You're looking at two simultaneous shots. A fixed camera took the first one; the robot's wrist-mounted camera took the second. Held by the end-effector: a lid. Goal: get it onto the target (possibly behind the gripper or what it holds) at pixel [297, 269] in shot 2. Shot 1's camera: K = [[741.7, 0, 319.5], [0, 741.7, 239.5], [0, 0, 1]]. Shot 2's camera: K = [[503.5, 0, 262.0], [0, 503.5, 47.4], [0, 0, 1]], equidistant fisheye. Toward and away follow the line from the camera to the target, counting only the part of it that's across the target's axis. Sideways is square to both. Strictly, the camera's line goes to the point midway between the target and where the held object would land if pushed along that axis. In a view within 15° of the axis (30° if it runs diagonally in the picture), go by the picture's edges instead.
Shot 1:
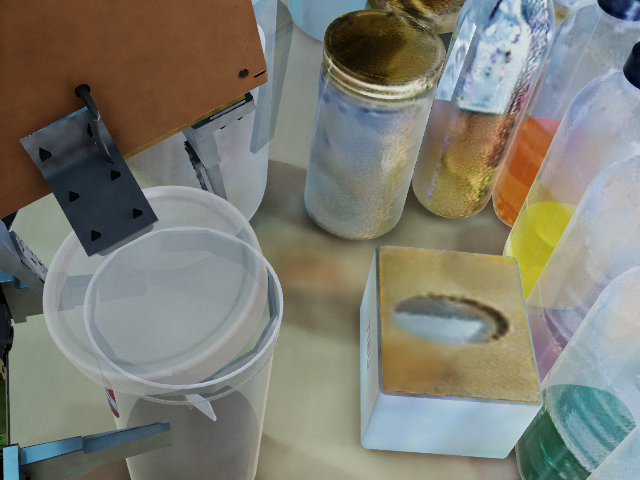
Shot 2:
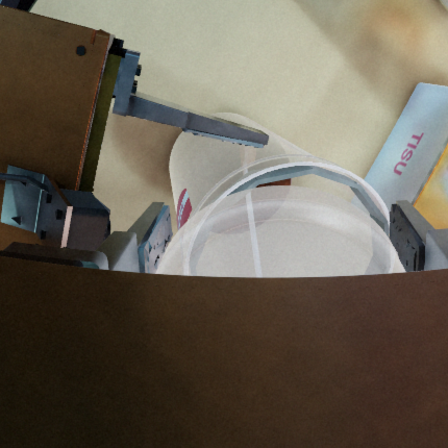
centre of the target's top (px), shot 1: (184, 298)
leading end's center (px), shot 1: (162, 292)
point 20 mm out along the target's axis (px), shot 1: (183, 273)
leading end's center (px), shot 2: (280, 301)
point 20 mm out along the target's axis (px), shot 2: (312, 290)
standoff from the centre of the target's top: 17.6 mm
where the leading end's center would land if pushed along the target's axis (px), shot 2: (269, 282)
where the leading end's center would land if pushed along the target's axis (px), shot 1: (164, 314)
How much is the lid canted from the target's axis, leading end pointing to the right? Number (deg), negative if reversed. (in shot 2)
+12.8
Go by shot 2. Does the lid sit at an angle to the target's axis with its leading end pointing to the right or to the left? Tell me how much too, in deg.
12.8 degrees right
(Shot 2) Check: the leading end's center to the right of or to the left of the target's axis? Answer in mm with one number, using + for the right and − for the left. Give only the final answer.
-12.8
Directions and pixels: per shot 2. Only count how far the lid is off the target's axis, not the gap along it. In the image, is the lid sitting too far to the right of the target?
No
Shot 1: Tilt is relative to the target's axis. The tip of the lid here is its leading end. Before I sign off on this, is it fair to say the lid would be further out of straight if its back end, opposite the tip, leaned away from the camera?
No
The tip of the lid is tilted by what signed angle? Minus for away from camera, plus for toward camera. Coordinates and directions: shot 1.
-5.4°
